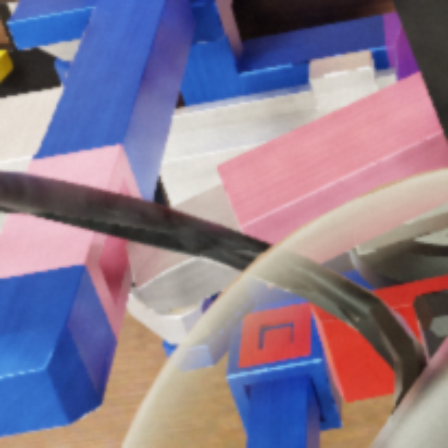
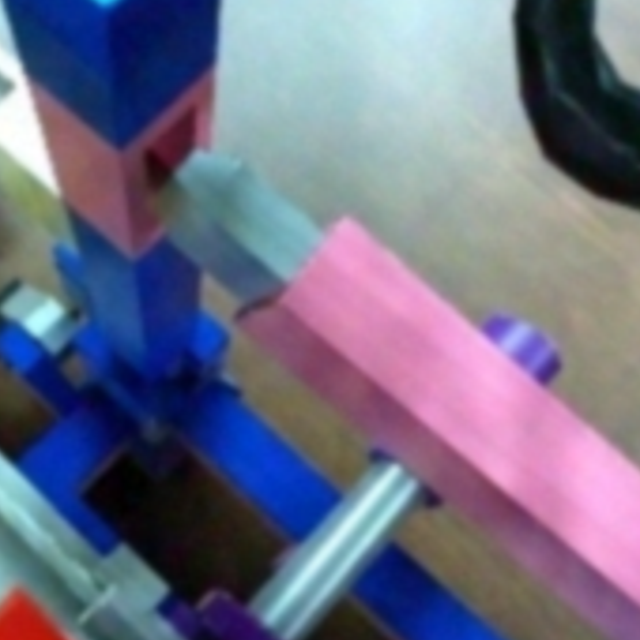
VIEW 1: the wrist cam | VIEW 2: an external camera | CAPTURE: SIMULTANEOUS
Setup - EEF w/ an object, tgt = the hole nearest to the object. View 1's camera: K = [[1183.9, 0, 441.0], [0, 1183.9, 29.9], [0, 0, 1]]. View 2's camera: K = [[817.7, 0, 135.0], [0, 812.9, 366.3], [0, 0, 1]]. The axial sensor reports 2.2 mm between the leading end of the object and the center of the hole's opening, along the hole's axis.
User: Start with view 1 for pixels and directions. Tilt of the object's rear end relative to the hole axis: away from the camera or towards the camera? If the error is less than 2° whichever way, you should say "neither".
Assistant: Away
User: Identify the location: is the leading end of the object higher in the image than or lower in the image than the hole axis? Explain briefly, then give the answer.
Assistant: Leading end at (135, 276), hole at (118, 239)
Gap along the axis ≈ 2.2 mm
Pushed straight in, it lands at (117, 280)
Its miss has a component of 39.7 px down in the image
Scale that way ≈ 8.54 px/mm
Offset = 39.7 / 8.54 = 4.6 mm
=> Lower
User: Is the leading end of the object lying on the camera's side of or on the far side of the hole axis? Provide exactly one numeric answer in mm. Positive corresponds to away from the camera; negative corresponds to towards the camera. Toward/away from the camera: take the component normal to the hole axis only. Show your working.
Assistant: View 1: leading end at (135, 276), hole at (118, 239)
View 2: leading end at (171, 177), hole at (170, 173)
Let g be the gap along the axis, d the offset away from view 1's camera, and s the offset downward in view 1
s ≈ 4.6 mm
In view 1 it looks 1.3 mm out along the axis: 0.95 g + 0.3 d = 1.3
In view 2 it looks 0.2 mm across the axis (down is positive): 0.85 d + 0.52 s = 0.2
Solving: g = 2.2 mm, d = -2.6 mm
=> -2.6
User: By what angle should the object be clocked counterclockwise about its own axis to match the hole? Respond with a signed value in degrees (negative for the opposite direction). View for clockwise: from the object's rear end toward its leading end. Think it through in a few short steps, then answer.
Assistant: Across its leading end, its midline runs from (128, 263) to (143, 289)
Matched to the hole, that would run from (128, 263) to (143, 290)
So it's rolled about 1° counterclockwise
=> -1
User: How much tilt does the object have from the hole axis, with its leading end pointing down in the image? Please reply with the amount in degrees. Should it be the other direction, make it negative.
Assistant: 15
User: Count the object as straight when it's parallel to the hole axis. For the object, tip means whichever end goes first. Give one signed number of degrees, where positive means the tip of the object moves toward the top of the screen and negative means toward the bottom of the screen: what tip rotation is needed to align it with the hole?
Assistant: 15
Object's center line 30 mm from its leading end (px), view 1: (367, 166)
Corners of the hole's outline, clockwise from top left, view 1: (121, 177), (137, 219), (115, 306), (98, 262)
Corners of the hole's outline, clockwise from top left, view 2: (143, 152), (196, 102), (192, 190), (148, 231)
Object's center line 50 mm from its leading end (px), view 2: (570, 515)
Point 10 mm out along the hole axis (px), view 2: (247, 238)
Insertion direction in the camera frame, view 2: [-0.71, -0.67, 0.21]
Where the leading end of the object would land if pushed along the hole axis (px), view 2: (153, 162)
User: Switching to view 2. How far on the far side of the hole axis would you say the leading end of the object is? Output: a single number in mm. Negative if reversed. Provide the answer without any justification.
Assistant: -5.3
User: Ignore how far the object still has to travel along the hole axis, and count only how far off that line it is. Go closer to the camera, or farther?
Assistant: Farther.
